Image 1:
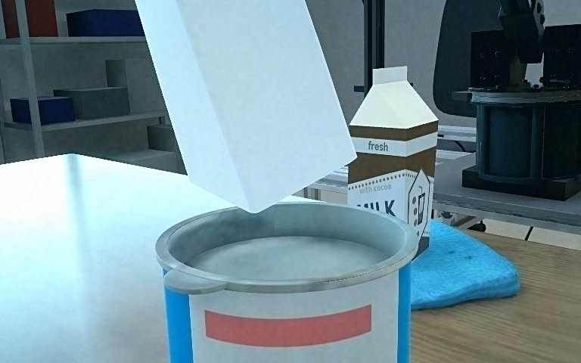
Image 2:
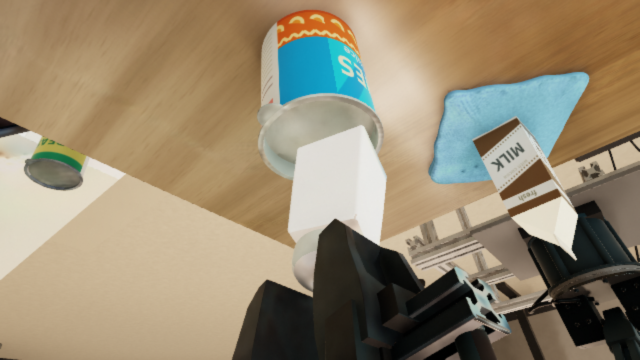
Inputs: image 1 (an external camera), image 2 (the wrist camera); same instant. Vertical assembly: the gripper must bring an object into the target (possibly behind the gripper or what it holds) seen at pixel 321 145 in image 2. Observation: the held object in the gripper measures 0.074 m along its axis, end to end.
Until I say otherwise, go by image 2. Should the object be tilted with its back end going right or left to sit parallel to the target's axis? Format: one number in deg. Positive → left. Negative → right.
-9
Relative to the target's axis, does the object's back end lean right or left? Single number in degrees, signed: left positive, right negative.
9
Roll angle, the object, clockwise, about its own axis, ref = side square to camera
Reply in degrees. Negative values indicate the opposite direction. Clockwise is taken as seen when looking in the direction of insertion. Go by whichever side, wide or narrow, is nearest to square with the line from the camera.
-26
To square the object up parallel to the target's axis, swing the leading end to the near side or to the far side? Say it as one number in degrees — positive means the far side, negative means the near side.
-17
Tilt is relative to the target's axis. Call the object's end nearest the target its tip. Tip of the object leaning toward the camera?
No
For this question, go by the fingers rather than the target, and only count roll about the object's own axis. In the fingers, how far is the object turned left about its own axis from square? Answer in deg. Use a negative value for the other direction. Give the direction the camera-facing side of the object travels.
-31
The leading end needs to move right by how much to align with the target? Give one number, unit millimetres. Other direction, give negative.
-8.7
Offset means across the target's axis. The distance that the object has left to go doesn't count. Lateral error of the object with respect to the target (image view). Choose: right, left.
Right
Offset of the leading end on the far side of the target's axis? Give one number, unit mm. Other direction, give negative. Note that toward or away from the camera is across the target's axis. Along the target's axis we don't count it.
-1.9
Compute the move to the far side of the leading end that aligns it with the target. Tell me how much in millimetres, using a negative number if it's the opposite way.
1.9
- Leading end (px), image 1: [269, 171]
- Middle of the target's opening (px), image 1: [286, 234]
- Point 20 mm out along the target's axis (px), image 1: [283, 158]
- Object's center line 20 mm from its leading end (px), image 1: [246, 102]
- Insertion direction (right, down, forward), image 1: [0.03, 0.97, 0.22]
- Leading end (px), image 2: [341, 162]
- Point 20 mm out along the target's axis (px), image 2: [325, 174]
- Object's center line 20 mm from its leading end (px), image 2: [338, 186]
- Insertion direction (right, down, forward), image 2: [-0.09, -0.79, 0.61]
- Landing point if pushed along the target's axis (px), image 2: [337, 140]
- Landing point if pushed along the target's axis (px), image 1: [271, 226]
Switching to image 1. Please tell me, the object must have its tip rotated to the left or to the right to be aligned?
To the left.
